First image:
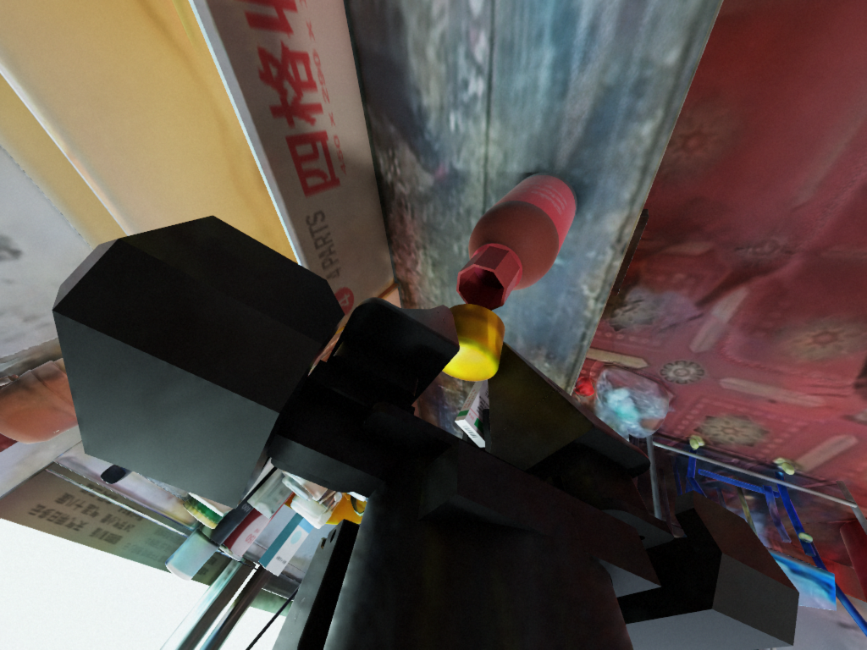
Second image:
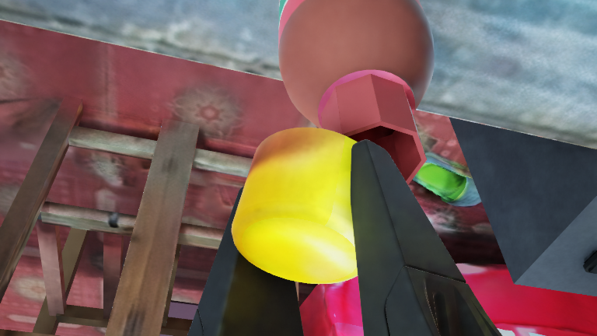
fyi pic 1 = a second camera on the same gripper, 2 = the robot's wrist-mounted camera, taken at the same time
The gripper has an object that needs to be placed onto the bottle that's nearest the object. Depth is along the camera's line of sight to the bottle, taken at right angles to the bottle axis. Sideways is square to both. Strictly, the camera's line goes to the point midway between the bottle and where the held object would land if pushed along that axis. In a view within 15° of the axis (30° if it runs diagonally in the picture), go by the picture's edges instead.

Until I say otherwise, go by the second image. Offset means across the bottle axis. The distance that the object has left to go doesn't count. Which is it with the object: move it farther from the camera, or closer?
Move it farther from the camera, 8 mm.
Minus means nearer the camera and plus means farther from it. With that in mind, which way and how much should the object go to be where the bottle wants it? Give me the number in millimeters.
+8 mm
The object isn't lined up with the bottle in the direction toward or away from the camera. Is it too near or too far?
Too near
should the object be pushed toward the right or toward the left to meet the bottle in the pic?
toward the right
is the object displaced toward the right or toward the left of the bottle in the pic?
toward the left
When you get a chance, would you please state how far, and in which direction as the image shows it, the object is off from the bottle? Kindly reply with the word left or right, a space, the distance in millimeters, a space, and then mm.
left 16 mm
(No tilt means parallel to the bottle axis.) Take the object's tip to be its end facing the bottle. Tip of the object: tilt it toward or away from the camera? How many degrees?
Away, 5.6°
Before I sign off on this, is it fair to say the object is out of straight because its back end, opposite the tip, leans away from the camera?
Yes
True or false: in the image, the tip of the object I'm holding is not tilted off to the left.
True
